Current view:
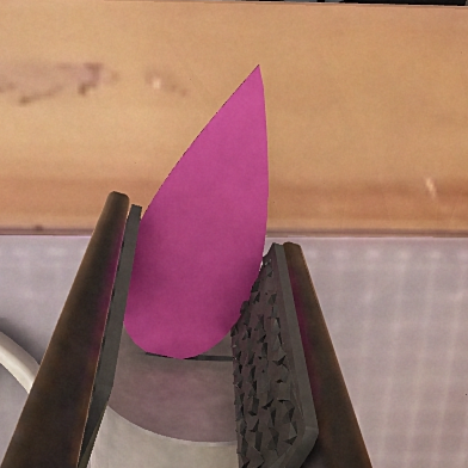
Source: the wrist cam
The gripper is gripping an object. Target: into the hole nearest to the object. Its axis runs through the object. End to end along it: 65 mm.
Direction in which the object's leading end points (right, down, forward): [-0.28, 0.75, 0.60]
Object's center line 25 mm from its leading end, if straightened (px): (167, 256)
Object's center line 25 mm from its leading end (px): (193, 264)
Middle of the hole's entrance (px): (204, 357)

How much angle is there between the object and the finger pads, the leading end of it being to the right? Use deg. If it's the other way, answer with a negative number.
2
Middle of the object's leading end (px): (163, 354)
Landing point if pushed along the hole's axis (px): (163, 363)
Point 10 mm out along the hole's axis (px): (207, 322)

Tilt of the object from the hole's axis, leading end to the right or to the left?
Left

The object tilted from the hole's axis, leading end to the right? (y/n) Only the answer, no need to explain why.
No

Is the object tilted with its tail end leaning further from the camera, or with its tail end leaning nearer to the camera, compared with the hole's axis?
Nearer

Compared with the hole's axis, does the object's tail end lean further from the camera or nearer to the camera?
Nearer

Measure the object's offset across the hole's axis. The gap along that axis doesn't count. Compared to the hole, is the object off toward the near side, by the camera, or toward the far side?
Toward the near side, 3.1 mm.

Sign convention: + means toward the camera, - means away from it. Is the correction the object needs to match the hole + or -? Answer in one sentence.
The correction is -.
